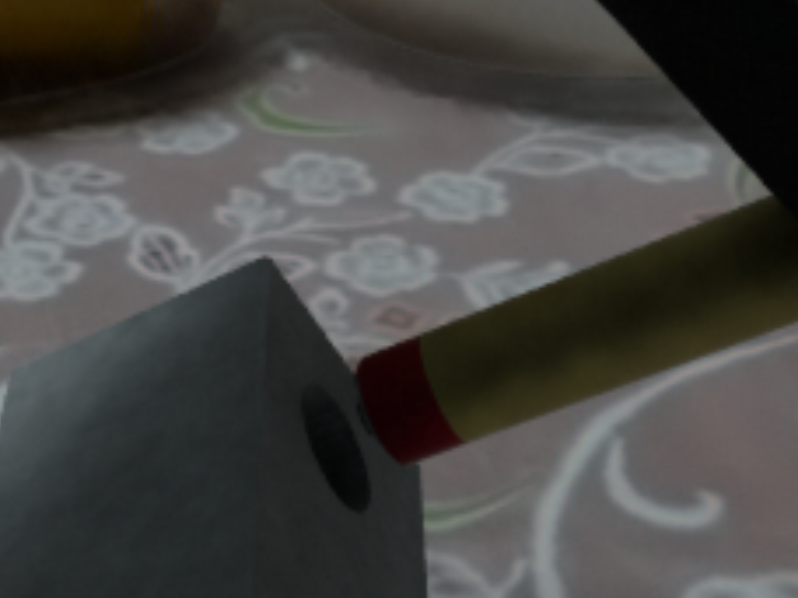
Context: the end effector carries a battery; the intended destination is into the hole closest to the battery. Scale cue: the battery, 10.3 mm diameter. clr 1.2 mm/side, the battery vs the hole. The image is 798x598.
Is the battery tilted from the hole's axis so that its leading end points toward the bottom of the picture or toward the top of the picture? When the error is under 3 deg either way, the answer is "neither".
neither
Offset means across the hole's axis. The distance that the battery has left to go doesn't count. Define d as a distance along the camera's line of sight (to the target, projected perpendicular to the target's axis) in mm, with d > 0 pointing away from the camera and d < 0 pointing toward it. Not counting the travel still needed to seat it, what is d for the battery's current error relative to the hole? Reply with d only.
-3.1
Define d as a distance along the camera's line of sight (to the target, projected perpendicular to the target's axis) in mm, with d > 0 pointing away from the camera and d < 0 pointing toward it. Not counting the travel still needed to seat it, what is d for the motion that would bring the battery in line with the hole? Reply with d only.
3.1
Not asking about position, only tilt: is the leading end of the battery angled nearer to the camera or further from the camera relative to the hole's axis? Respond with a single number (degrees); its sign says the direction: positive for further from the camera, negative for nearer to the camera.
-1
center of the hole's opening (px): (336, 447)
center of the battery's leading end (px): (365, 418)
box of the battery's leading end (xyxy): [340, 369, 390, 468]
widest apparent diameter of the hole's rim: 141 px
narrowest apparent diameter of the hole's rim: 45 px
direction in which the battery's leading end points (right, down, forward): [-0.83, 0.39, 0.40]
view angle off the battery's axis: 74 deg
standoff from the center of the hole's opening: 4.7 mm
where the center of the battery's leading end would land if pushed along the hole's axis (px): (319, 437)
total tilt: 2 deg
